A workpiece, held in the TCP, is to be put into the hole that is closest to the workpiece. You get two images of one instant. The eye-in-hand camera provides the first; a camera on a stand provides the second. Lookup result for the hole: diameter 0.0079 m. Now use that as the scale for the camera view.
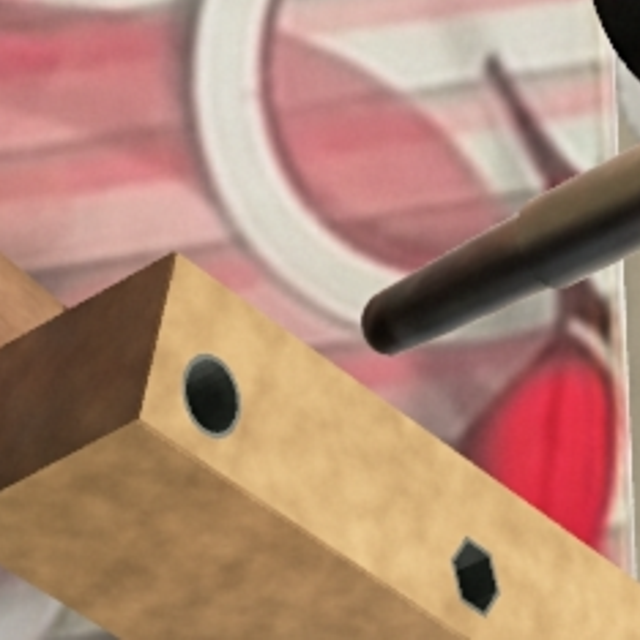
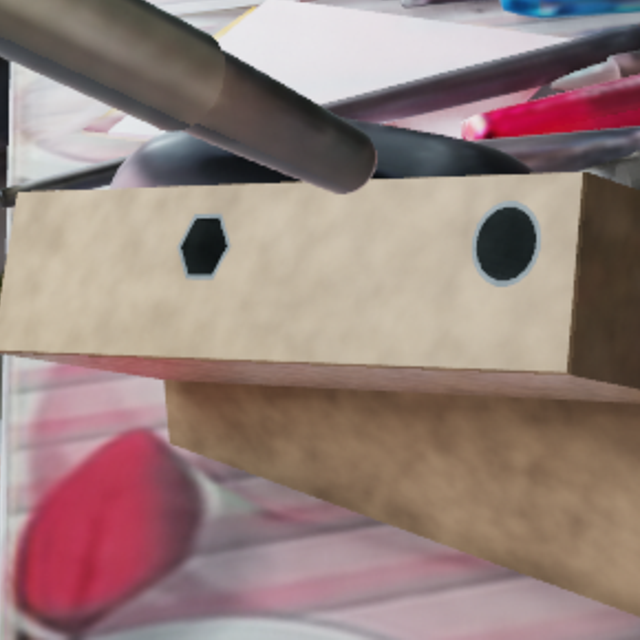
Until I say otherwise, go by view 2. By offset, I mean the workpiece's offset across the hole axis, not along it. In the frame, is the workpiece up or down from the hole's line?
It's up from the line in the frame.
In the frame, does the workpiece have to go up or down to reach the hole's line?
It has to go down in the frame.
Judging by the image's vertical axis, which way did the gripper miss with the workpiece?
Up
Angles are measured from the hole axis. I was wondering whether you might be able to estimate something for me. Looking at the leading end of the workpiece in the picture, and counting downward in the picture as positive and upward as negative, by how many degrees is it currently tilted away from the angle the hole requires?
+6°
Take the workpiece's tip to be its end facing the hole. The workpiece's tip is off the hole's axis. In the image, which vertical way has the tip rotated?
Down
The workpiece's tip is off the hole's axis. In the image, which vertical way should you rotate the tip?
Up
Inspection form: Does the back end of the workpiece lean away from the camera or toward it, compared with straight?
The back end leans 3° toward the camera.
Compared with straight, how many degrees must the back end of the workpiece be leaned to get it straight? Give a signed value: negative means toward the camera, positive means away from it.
+3°
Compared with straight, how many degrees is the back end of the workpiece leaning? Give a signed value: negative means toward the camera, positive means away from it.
-3°
